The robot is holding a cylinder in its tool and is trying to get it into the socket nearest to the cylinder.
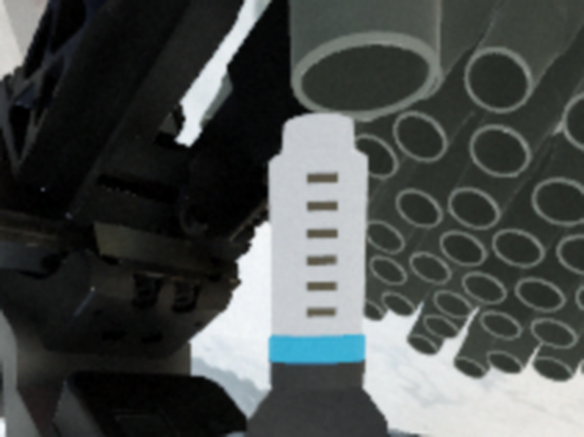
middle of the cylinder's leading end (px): (318, 124)
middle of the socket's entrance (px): (363, 84)
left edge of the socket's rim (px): (300, 90)
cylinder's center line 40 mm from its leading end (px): (316, 396)
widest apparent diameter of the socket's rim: 130 px
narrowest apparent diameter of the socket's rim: 71 px
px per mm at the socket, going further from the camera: 3.9
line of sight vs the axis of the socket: 62°
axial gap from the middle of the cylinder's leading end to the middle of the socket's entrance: 5.2 mm
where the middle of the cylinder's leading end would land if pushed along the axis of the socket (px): (318, 87)
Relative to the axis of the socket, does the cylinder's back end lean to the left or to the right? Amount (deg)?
left, 1°
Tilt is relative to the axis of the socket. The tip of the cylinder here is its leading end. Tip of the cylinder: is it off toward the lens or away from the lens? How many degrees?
Toward the lens, 11°
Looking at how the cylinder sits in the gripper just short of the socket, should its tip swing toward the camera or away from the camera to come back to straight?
Its tip should swing 11° away from the camera.
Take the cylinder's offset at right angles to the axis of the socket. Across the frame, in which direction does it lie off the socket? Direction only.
left
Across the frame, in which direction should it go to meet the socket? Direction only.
right
